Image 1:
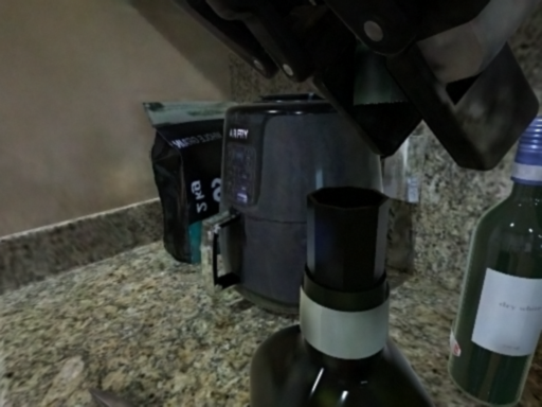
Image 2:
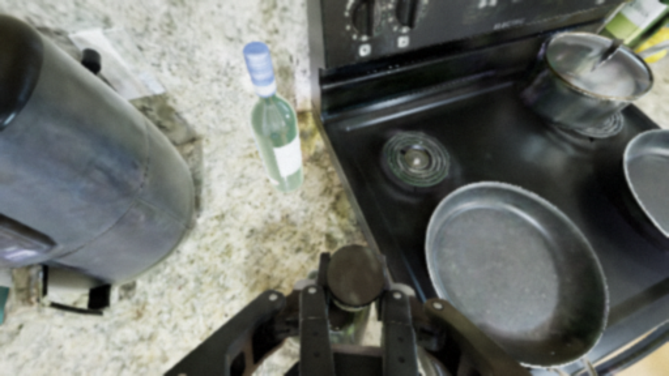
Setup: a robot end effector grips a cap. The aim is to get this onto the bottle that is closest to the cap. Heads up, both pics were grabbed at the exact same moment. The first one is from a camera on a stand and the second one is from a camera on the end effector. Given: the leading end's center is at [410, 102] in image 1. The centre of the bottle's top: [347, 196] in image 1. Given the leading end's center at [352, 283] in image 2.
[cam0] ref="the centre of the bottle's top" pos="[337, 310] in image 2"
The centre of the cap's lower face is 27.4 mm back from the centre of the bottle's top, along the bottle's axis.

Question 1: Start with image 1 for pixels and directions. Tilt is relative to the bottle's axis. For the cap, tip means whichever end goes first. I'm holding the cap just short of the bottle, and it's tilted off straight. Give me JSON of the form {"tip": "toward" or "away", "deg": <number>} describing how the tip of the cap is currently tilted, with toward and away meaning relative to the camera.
{"tip": "toward", "deg": 3}
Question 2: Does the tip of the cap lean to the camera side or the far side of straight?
It leans to the camera side, by 3°.
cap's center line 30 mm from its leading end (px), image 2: [354, 275]
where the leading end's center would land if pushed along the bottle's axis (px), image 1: [400, 195]
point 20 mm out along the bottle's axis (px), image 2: [339, 309]
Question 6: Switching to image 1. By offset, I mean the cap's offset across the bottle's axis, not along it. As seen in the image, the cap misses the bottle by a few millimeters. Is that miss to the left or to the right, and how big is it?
To the right, 16.0 mm
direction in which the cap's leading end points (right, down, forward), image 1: [0.04, 0.96, 0.27]
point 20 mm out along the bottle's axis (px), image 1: [349, 131]
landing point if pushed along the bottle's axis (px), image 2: [348, 288]
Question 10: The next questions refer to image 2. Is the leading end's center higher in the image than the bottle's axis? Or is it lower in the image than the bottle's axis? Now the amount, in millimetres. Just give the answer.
higher, 14.6 mm
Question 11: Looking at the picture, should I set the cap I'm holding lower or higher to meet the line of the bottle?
lower
